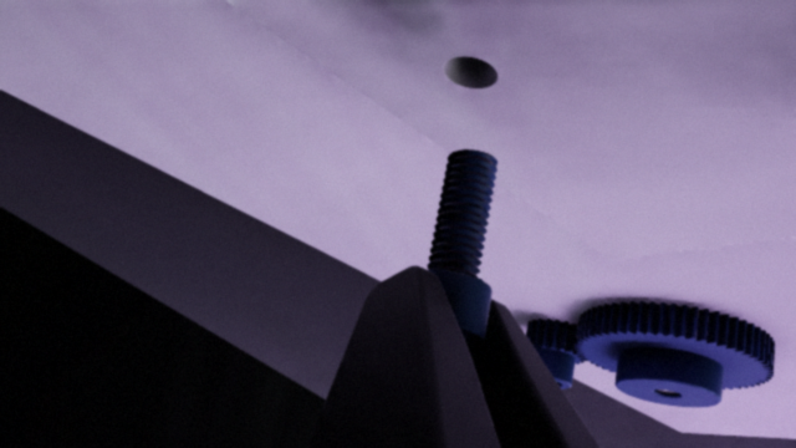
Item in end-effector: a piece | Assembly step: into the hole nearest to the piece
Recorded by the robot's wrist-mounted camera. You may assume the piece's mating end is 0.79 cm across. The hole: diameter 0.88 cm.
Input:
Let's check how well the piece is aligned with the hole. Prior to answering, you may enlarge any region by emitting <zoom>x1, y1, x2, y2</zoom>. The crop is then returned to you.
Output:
<zoom>330, 0, 710, 380</zoom>
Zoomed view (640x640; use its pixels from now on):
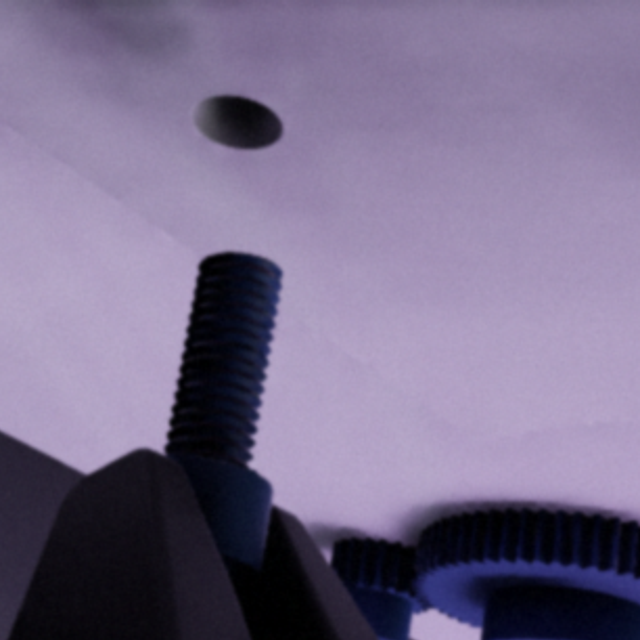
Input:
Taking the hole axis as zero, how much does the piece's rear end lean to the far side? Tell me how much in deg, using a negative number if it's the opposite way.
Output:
4
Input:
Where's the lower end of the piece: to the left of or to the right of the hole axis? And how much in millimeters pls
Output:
3.4 mm right
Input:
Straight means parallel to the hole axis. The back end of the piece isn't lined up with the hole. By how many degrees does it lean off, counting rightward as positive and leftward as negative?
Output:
+2°
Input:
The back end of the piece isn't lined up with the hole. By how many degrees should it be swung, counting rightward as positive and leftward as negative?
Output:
-2°
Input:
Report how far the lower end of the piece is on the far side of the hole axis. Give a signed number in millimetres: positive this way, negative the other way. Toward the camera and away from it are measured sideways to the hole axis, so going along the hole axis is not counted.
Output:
-0.4
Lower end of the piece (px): (241, 269)
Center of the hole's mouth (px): (236, 124)
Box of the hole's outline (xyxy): [192, 97, 281, 149]
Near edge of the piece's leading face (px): (245, 252)
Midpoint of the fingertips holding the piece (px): (197, 494)
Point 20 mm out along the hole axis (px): (195, 306)
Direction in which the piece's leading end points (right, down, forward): [0.19, -0.93, 0.31]
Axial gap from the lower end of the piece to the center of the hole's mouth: 15.5 mm
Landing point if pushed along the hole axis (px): (270, 129)
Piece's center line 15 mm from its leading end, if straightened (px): (210, 417)
